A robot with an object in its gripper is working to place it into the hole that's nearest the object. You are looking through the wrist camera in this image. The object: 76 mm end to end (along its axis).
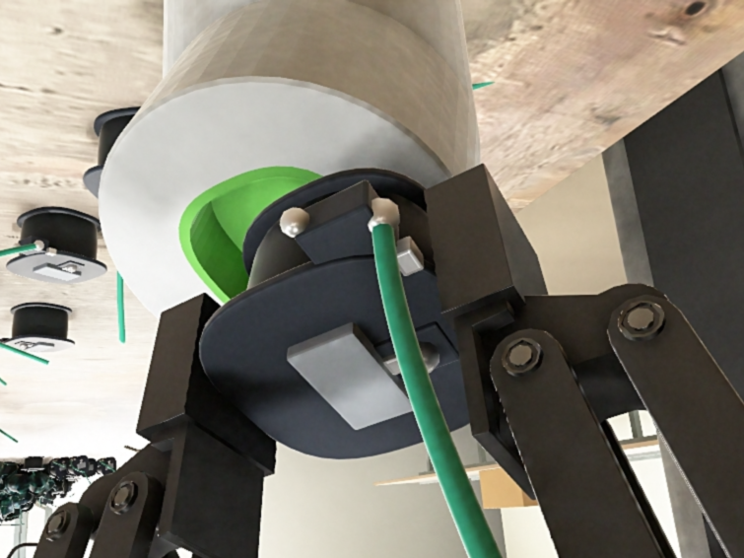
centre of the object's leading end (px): (357, 262)
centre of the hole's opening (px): (285, 257)
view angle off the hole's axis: 42°
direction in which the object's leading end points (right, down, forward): [0.01, -0.67, 0.74]
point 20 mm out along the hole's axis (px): (259, 338)

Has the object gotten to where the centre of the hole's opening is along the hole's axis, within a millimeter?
no
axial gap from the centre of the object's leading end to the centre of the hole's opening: 16 mm
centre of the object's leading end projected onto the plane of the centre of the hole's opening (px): (370, 200)
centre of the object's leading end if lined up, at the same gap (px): (265, 319)

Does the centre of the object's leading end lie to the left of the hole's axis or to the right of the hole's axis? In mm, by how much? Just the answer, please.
11 mm right

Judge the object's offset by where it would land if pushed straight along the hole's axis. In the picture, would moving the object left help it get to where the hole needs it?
Yes

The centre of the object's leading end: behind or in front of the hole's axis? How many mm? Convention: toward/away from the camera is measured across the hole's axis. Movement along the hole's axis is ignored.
17 mm in front

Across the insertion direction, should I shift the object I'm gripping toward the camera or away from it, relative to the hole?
I should shift it away from the camera.

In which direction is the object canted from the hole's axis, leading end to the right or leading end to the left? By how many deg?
7° left
